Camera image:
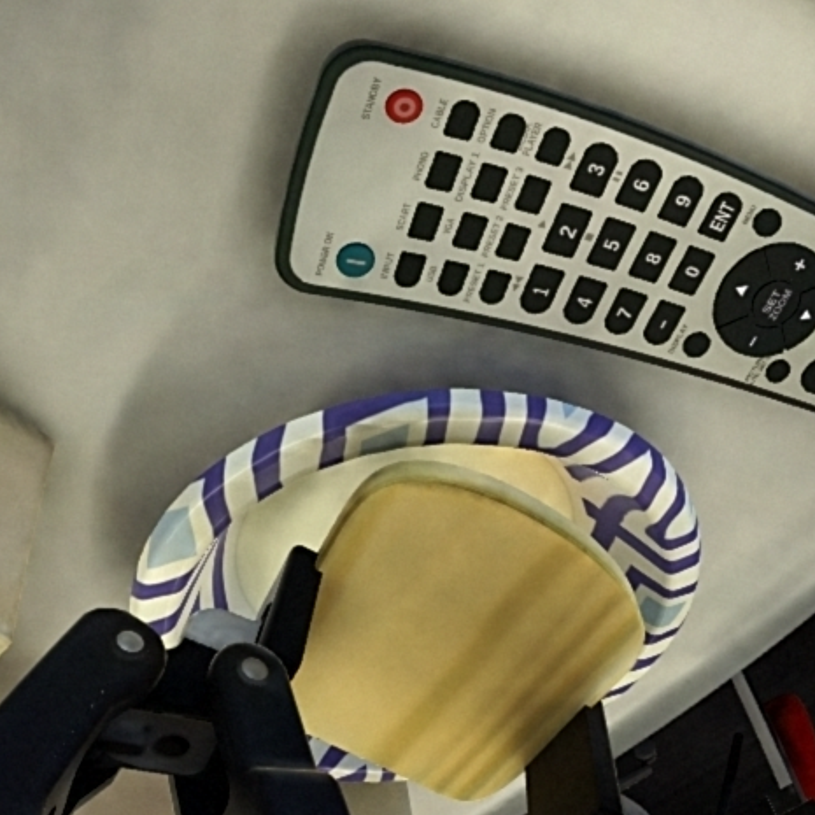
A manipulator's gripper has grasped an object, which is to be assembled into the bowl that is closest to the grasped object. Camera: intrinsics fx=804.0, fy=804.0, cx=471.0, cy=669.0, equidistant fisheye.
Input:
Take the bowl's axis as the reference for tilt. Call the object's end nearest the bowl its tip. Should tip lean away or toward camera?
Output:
toward
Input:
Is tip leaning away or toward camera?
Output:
away
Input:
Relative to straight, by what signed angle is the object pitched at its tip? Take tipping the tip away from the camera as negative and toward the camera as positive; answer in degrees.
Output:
-18°
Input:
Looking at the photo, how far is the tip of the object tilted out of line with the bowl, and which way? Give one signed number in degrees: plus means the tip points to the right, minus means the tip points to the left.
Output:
9°
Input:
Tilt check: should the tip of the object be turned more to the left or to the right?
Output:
left
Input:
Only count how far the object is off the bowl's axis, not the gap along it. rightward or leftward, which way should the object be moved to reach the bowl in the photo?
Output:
leftward
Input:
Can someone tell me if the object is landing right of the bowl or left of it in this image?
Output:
It's landing right of it.
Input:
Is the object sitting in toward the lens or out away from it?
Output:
in
